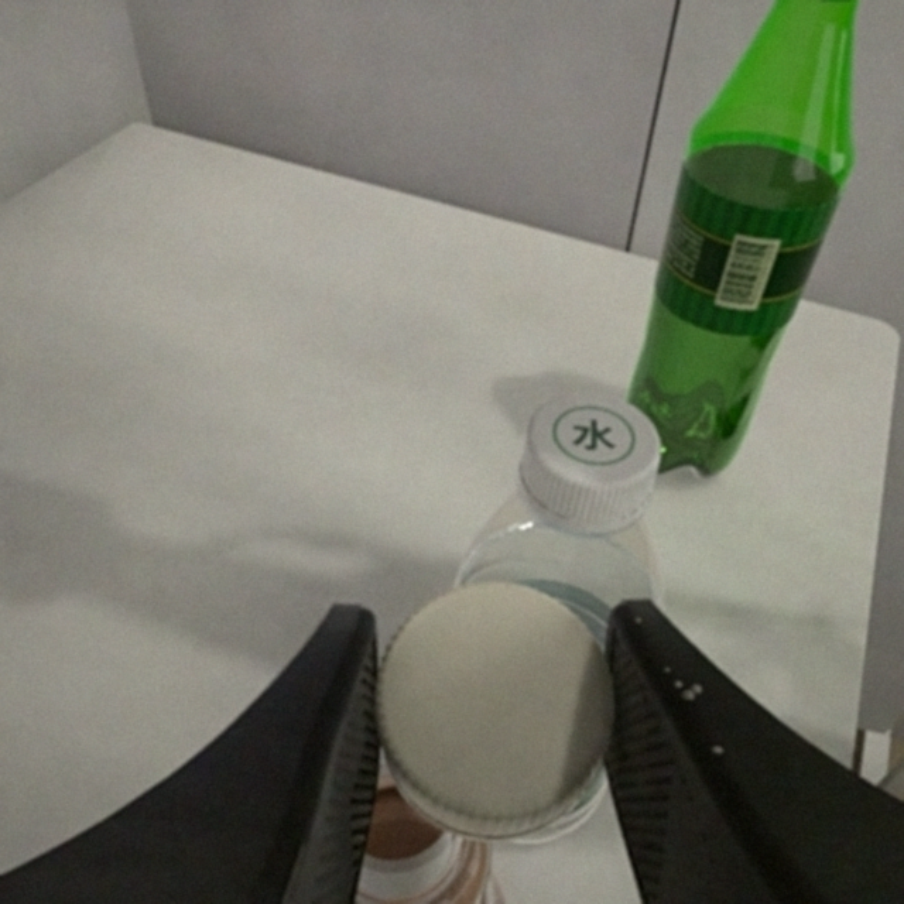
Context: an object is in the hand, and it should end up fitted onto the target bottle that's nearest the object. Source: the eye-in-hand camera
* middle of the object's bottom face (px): (491, 722)
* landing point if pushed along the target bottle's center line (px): (477, 819)
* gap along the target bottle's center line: 0.036 m
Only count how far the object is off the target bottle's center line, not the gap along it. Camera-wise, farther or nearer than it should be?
Nearer
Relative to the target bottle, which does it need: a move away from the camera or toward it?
away
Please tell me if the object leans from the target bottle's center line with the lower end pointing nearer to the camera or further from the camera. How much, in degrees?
12 degrees further
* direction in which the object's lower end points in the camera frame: [0.01, 0.54, 0.84]
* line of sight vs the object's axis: 15 degrees
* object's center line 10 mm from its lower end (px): (493, 702)
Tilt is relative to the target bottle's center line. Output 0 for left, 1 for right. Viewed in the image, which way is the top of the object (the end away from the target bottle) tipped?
0
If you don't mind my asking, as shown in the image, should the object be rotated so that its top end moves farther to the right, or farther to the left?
Its top end should move 2° farther to the right.
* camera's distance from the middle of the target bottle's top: 16.4 cm
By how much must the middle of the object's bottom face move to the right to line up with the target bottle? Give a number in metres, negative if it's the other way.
-0.015
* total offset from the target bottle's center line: 0.015 m
